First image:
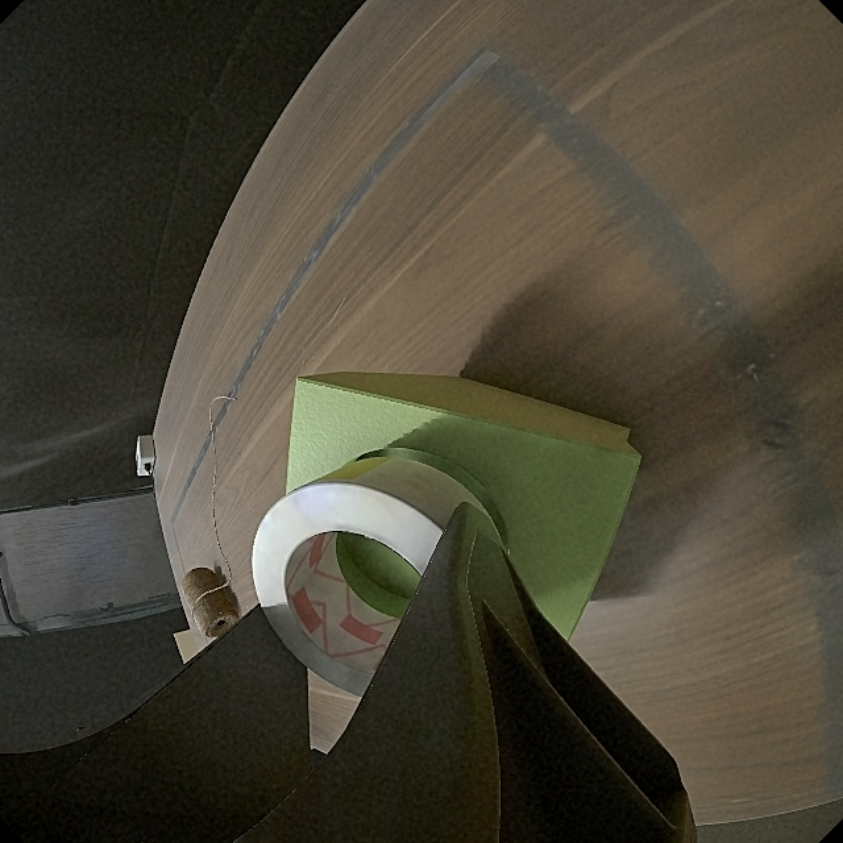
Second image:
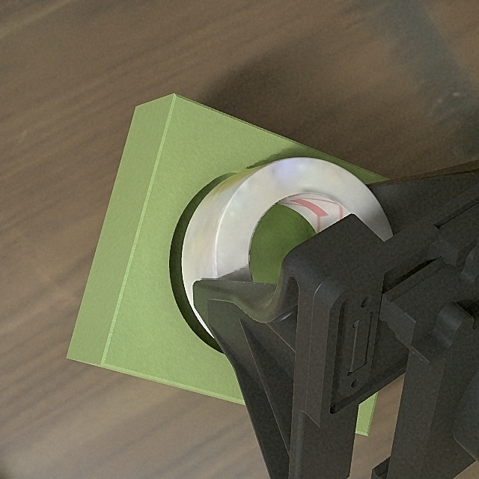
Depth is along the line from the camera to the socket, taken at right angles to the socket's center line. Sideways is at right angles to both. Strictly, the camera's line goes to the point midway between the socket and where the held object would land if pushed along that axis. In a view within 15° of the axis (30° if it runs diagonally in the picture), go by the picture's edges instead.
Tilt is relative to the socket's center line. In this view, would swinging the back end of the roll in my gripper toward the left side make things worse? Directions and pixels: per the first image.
Yes
